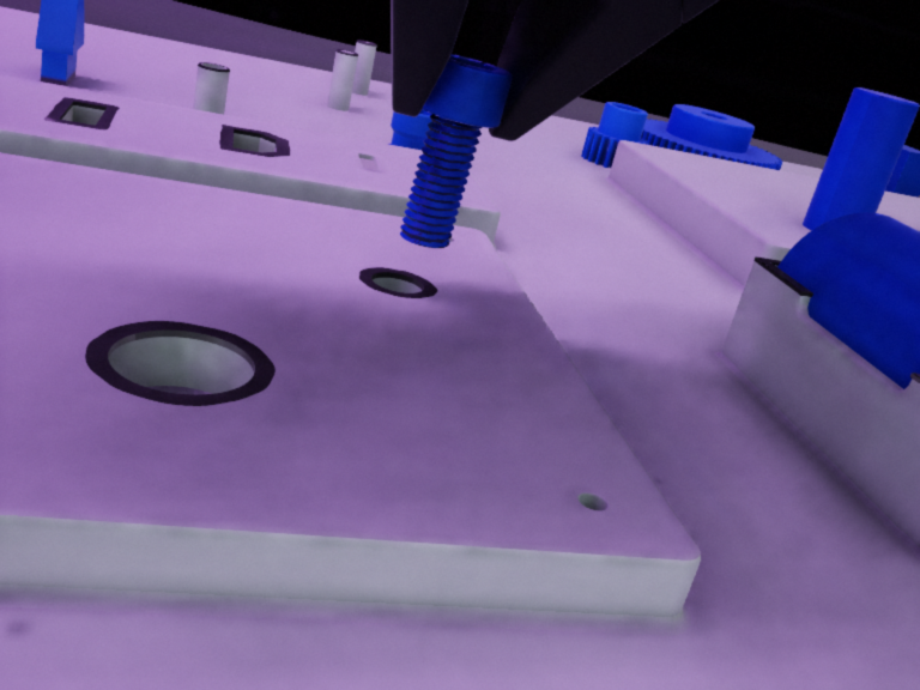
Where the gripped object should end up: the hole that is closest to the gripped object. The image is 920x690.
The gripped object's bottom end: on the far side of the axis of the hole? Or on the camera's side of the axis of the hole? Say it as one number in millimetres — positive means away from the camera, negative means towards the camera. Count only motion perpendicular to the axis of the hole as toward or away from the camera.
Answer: -1.1
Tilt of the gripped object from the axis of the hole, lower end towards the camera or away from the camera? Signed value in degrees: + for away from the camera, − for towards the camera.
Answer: -1
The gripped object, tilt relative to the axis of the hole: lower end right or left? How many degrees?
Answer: Left, 2°
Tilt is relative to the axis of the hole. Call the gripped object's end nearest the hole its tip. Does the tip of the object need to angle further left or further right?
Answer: Further right
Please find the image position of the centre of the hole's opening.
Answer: x=397, y=282
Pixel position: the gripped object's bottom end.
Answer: x=424, y=239
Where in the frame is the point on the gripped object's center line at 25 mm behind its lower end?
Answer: x=462, y=83
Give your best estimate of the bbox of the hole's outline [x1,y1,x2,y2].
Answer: [371, 272, 424, 293]
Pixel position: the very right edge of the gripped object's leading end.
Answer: x=449, y=245
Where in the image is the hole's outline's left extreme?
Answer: x=371, y=276
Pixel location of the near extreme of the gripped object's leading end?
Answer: x=422, y=246
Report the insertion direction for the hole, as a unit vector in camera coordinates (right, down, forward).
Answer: [-0.22, 0.90, 0.38]
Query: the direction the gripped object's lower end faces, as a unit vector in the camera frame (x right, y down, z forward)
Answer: [-0.25, 0.90, 0.37]
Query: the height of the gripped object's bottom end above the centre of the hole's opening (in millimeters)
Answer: 8.5 mm
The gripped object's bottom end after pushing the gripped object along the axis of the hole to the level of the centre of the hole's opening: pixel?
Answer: x=413, y=288
